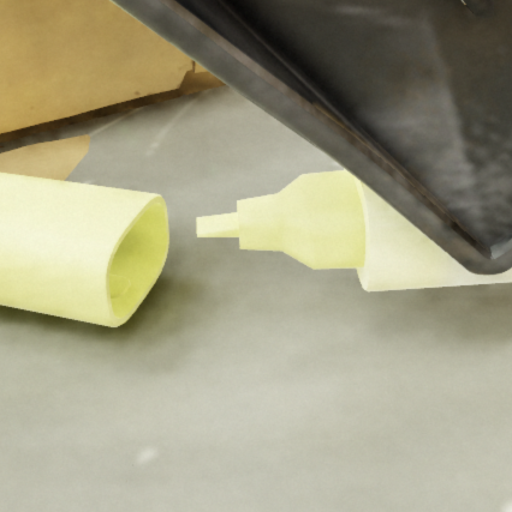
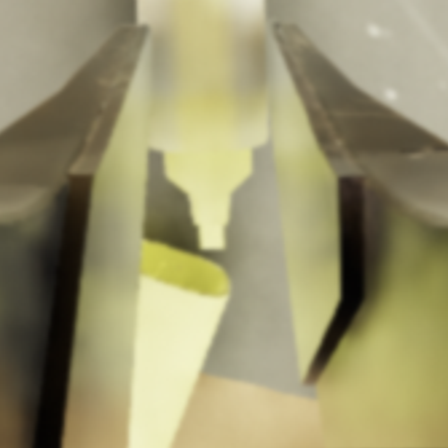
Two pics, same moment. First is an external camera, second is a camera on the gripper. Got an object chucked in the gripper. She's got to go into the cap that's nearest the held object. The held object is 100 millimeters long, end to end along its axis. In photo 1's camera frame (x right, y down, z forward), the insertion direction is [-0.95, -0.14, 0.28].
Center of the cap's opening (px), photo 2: (177, 267)
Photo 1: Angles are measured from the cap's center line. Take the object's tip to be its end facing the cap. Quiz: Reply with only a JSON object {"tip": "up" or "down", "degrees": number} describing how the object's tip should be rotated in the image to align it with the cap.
{"tip": "up", "degrees": 12.9}
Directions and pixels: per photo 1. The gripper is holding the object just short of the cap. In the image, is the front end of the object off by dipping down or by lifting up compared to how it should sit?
down
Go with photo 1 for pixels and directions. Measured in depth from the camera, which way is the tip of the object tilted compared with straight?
Toward the camera
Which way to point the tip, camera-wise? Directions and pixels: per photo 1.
Away from the camera.
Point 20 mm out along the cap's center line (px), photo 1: (261, 279)
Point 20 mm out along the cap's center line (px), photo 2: (207, 182)
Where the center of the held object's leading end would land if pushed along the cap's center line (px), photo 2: (193, 299)
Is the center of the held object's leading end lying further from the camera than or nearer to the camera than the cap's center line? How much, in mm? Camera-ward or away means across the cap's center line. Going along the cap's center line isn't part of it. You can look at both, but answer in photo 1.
Nearer, 9 mm
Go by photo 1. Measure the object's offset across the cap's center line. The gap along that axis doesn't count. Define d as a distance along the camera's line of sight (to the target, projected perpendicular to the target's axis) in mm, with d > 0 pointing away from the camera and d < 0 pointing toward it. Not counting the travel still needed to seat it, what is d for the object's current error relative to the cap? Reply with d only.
-9
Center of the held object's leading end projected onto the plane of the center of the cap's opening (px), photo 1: (123, 215)
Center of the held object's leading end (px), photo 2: (212, 247)
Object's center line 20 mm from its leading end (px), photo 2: (207, 151)
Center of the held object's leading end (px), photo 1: (196, 227)
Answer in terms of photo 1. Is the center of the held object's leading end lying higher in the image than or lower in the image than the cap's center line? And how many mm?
Higher, 6 mm
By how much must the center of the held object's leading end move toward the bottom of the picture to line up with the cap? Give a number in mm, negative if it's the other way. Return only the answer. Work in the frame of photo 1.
6
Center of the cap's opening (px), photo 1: (139, 258)
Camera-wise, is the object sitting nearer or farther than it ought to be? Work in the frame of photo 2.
nearer
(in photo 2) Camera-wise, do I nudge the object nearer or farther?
farther
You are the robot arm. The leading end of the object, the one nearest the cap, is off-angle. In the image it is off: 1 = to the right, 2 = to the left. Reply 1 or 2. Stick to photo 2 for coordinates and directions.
1
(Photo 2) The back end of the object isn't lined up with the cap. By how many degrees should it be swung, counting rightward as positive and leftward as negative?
+21.0°
